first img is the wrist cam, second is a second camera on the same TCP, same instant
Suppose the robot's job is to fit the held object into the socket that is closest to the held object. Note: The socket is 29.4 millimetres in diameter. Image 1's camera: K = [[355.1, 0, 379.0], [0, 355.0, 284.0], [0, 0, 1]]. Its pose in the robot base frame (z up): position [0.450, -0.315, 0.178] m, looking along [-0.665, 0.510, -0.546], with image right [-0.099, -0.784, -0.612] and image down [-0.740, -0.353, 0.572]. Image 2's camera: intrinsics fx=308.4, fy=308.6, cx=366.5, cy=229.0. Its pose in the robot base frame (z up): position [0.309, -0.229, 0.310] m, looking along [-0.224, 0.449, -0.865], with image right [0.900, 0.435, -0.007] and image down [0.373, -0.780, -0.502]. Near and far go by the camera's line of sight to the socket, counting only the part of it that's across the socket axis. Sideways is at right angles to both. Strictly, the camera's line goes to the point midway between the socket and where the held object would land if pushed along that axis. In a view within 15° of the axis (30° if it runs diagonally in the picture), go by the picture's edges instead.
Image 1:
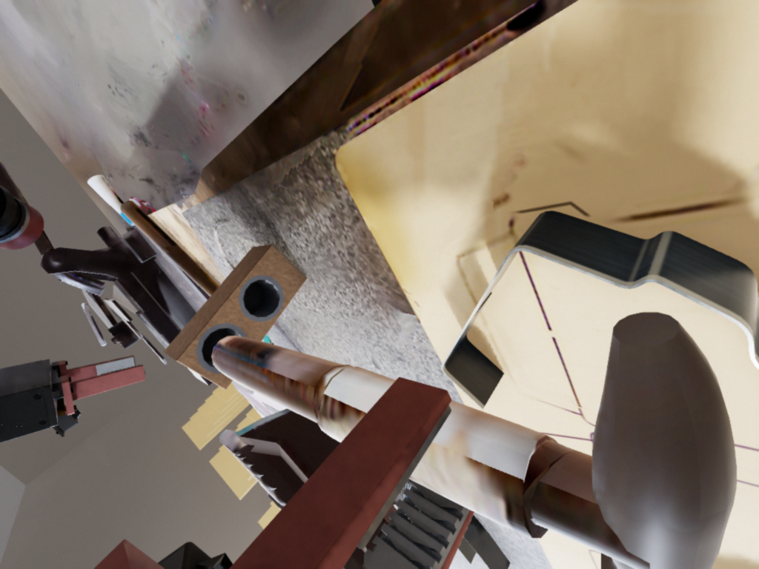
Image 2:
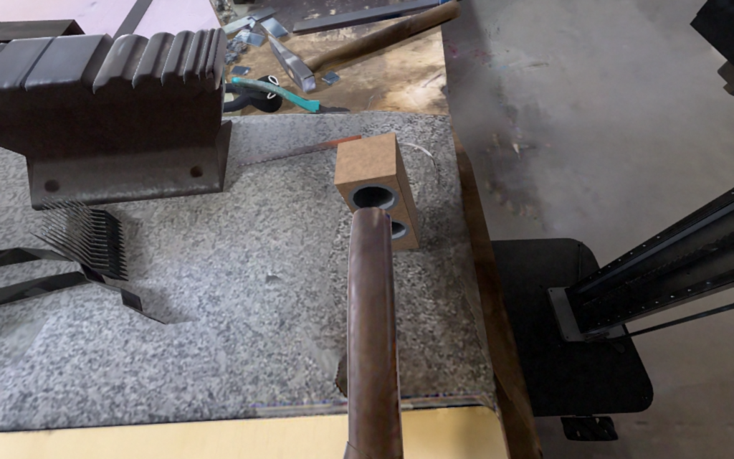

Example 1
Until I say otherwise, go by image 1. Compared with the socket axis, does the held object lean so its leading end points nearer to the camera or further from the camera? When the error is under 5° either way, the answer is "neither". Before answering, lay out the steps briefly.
If it were straight, the held object would be seen about 23° from end-on
It's seen about 22° from end-on
Its back end leans 23 - 22 = 1° nearer to the camera, so its leading end points further from the camera
Answer: neither
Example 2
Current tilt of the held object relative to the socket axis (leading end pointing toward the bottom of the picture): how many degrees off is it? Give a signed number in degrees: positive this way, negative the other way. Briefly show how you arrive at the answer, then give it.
Leading end at (230, 354)
50 mm back along its center line: (262, 367)
If it were straight, that would be at (262, 368)
The difference has a component of 0.7 px toward the top of the picture
At about 1.82 px/mm, that's 0.7 / 1.82 = 0.4 mm
Its back end leans asin(0.4 / 50) = 0° that way
Answer: 0
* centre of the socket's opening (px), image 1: (223, 348)
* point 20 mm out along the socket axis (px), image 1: (234, 352)
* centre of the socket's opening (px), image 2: (373, 199)
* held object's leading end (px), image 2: (371, 216)
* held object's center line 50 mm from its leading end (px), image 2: (370, 288)
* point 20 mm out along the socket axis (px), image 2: (373, 223)
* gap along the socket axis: 15.5 mm
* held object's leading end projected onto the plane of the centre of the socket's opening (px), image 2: (372, 198)
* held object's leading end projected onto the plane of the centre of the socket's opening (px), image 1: (222, 350)
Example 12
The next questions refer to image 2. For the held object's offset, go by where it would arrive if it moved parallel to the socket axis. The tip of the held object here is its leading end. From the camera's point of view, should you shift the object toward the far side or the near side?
The far side
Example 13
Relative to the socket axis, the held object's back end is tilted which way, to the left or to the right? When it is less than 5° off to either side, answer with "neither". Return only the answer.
neither
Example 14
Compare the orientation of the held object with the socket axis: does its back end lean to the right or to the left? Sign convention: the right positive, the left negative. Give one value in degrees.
+1
